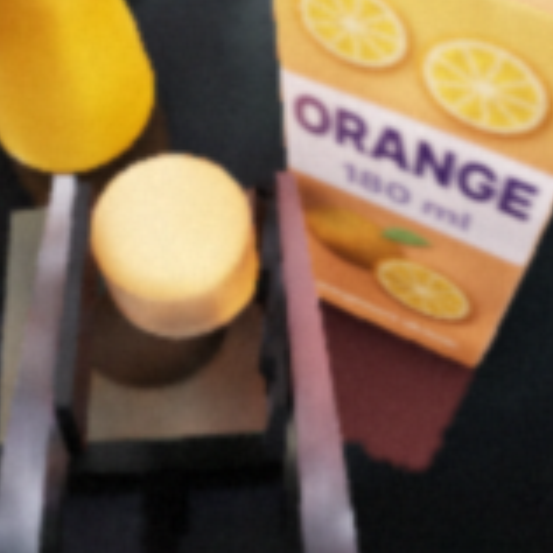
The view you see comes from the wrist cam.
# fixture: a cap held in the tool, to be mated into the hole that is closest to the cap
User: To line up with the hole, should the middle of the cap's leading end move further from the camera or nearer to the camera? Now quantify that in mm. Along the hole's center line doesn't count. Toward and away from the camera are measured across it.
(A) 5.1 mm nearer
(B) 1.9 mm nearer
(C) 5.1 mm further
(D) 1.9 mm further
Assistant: B
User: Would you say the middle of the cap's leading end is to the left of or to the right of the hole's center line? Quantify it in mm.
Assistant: 9.8 mm right
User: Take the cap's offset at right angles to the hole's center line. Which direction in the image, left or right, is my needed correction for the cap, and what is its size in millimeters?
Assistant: Left, 9.8 mm
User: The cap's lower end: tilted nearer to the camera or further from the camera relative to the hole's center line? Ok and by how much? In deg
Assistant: 3° further
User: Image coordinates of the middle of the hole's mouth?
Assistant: [150, 313]
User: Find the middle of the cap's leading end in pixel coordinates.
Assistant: [182, 264]
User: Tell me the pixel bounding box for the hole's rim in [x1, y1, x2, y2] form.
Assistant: [73, 242, 229, 389]
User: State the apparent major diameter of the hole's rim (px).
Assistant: 159
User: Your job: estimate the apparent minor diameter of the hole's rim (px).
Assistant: 143
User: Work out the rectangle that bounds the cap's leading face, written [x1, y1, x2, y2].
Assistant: [106, 195, 259, 337]
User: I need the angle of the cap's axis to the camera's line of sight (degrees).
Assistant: 24
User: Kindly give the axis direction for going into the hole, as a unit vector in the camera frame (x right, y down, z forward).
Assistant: [0.17, 0.52, 0.84]
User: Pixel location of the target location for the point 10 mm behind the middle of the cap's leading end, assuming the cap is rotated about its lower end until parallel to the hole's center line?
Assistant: [174, 241]
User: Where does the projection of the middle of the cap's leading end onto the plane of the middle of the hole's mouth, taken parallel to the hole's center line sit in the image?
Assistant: [190, 289]
